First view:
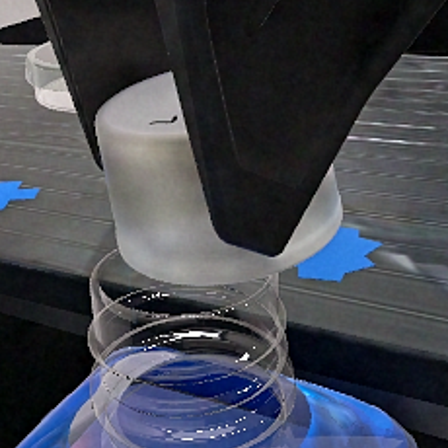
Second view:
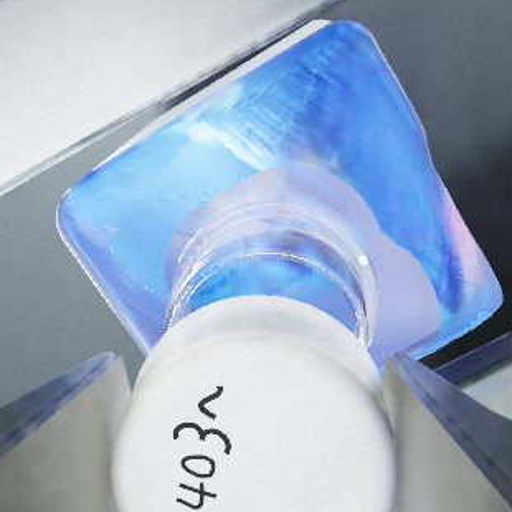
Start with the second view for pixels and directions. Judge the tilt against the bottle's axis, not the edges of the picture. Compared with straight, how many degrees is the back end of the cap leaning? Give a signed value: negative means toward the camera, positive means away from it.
-7°
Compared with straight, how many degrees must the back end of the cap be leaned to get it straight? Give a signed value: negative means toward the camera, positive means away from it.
+7°
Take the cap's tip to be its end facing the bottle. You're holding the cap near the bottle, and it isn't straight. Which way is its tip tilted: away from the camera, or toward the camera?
away
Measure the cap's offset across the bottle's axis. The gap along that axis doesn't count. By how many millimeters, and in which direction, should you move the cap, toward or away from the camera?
9.9 mm toward the camera
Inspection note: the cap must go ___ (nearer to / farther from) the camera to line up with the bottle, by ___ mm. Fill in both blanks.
Nearer to, 9.9 mm
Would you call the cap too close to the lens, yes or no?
No
